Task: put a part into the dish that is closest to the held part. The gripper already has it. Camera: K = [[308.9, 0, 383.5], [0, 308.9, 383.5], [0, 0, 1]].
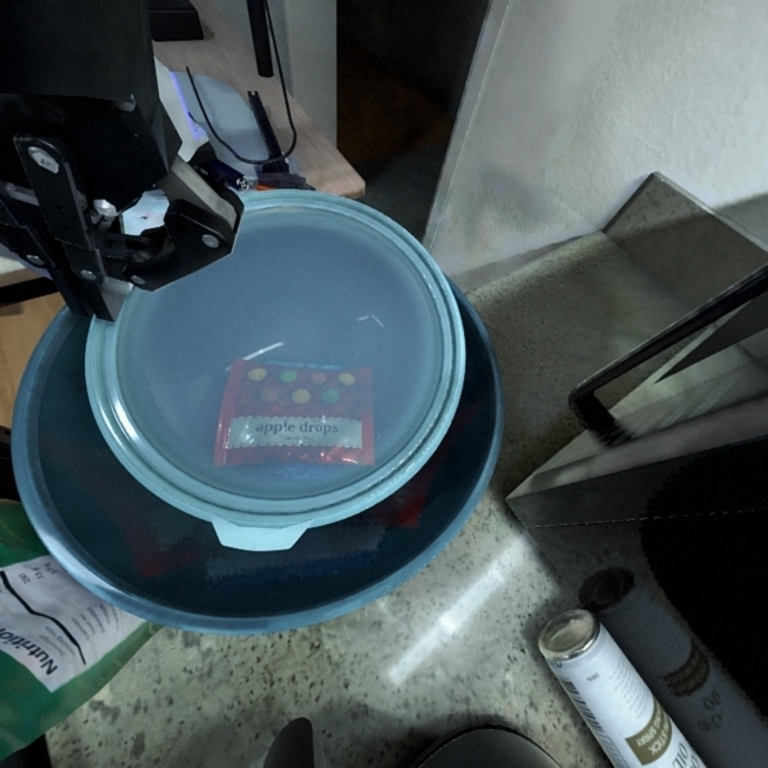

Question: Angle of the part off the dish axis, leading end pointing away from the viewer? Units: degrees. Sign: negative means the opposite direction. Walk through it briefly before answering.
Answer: If it were straight, the part would be seen about 35° from end-on
It's seen about 24° from end-on
Its back end leans 35 - 24 = 11° toward the viewer, so its leading end points away from the viewer
Answer: 11
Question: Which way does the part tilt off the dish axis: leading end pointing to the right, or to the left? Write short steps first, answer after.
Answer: Leading end at [290, 344]
10 mm back along its center line: [288, 338]
If it were straight, that would be at [288, 335]
The difference has a component of 0.9 px to the left
At about 1.72 px/mm, that's 0.9 / 1.72 = 0.5 mm
Its back end leans asin(0.5 / 10) = 3° that way, so its leading end points to the right
Answer: right
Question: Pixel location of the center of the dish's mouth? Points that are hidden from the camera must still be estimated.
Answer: [293, 357]
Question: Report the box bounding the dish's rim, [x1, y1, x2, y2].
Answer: [32, 219, 494, 616]
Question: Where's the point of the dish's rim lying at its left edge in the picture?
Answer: [32, 403]
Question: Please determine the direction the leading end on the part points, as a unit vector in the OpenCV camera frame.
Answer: [-0.15, 0.28, 0.95]
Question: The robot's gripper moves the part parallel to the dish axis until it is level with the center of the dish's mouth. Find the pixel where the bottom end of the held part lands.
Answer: [293, 357]
